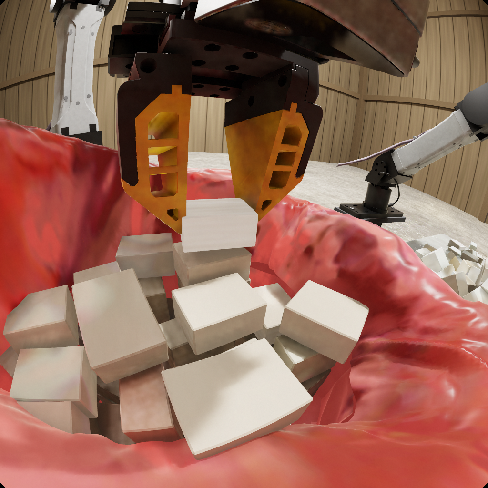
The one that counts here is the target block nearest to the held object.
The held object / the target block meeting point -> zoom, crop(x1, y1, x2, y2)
crop(140, 160, 270, 290)
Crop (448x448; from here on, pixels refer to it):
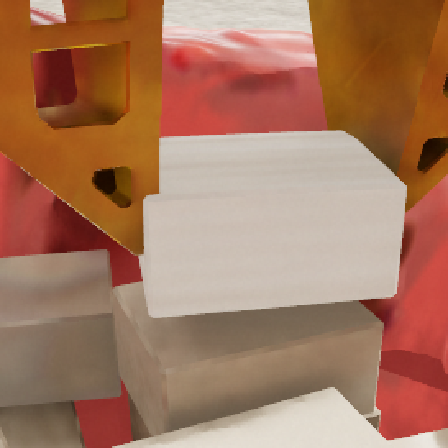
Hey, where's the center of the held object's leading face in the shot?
[257, 267]
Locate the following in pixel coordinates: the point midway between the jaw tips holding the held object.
[263, 228]
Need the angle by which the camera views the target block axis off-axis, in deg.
61
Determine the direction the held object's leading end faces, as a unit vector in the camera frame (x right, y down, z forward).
[-0.07, 0.89, 0.45]
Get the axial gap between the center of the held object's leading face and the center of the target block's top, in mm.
6
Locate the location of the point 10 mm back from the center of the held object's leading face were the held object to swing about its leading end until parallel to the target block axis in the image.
[259, 207]
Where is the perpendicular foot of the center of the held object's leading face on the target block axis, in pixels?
[243, 269]
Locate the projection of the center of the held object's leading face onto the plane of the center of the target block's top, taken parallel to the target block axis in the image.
[257, 301]
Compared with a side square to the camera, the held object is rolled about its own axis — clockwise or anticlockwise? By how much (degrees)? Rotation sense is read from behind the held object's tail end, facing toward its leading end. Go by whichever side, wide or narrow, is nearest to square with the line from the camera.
12° anticlockwise
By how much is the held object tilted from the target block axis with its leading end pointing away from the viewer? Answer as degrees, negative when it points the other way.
-1
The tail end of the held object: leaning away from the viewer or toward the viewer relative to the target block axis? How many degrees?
1° away
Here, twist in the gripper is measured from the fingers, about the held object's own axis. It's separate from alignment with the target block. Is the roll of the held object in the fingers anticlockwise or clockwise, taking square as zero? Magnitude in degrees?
12° clockwise
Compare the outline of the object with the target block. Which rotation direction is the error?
Clockwise
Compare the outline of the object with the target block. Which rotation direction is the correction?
Counterclockwise
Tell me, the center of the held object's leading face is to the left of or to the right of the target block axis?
right
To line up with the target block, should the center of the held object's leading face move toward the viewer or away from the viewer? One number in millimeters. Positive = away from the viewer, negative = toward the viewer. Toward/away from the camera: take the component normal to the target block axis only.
0
